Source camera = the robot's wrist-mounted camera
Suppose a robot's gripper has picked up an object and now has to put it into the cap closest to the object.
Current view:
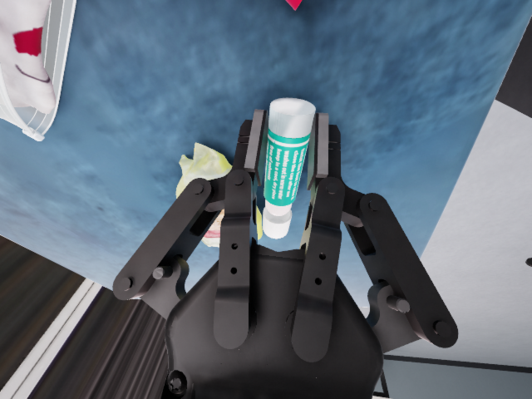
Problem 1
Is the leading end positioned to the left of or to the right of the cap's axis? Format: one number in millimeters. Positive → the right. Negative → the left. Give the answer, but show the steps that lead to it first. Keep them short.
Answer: Leading end at (277, 207), cap at (277, 212)
Gap along the axis ≈ 8.2 mm
Pushed straight in, it lands at (277, 213)
Its miss has a component of 0.4 px to the left
Scale that way ≈ 1.11 px/mm
Offset = 0.4 / 1.11 = 0.4 mm
=> -0.4
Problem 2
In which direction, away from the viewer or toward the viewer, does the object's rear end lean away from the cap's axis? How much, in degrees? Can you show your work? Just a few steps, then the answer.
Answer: If it were straight, the object would be seen about 42° from end-on
It's seen about 42° from end-on
Its rear end leans 42 - 42 = 0°
=> 0°
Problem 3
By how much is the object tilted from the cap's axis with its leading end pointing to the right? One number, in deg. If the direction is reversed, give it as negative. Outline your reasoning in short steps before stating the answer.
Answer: Leading end at (277, 207)
50 mm back along its center line: (284, 159)
If it were straight, that would be at (284, 159)
The difference has a component of 0.8 px to the right
At about 1.45 px/mm, that's 0.8 / 1.45 = 0.6 mm
Its rear end leans asin(0.6 / 50) = 1° that way, so its leading end points to the left
=> -1
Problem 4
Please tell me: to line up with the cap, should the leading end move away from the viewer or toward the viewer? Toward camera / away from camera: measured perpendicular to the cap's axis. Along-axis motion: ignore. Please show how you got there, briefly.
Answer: Leading end at (277, 207), cap at (277, 212)
Gap along the axis ≈ 8.2 mm
Pushed straight in, it lands at (277, 213)
Its miss has a component of 1.6 px toward the viewer
Scale that way ≈ 0.84 px/mm
Offset = 1.6 / 0.84 = 1.9 mm
=> Away
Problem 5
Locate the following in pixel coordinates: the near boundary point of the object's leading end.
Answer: (276, 216)
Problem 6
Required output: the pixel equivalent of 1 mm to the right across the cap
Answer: 1.1
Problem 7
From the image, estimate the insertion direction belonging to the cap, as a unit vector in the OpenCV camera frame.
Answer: [-0.04, 0.70, 0.71]
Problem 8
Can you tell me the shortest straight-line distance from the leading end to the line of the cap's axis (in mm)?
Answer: 2.0
